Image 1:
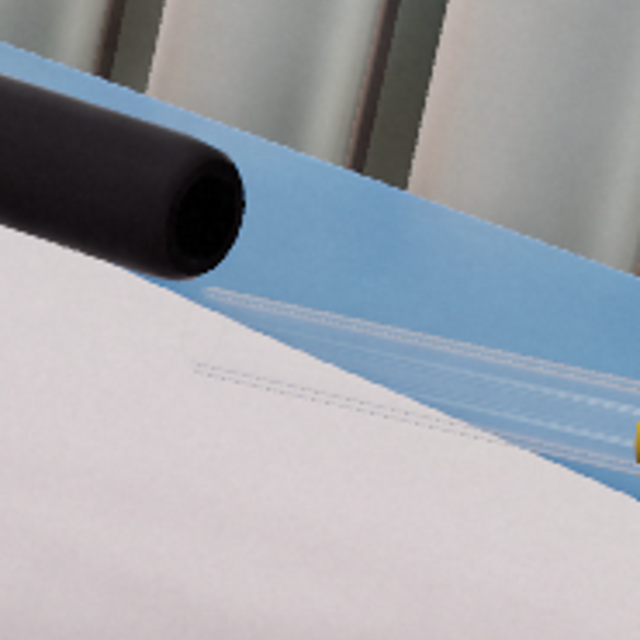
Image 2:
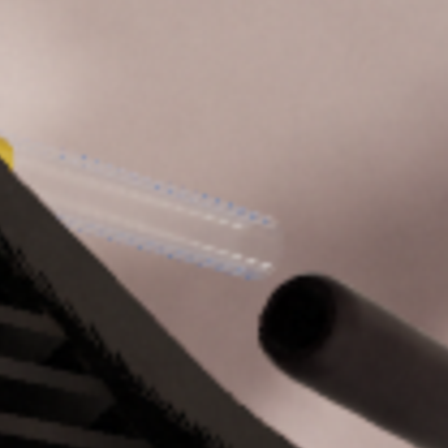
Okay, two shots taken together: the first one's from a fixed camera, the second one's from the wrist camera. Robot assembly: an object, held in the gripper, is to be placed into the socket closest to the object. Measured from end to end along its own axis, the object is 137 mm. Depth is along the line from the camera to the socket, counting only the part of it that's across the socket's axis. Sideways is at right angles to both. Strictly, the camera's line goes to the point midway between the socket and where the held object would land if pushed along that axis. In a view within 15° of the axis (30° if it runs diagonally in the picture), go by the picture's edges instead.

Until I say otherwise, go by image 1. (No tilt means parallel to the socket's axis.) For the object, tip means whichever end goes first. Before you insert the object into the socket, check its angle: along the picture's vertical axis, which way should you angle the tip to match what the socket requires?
Up

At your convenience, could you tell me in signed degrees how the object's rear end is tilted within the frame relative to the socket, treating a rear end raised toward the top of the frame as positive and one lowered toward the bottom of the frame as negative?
+9°

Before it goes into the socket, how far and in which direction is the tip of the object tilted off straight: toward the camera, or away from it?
6° toward the camera

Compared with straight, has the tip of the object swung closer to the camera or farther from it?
closer

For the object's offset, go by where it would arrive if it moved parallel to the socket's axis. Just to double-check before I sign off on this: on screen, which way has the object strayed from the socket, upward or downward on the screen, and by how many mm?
Downward, 7 mm
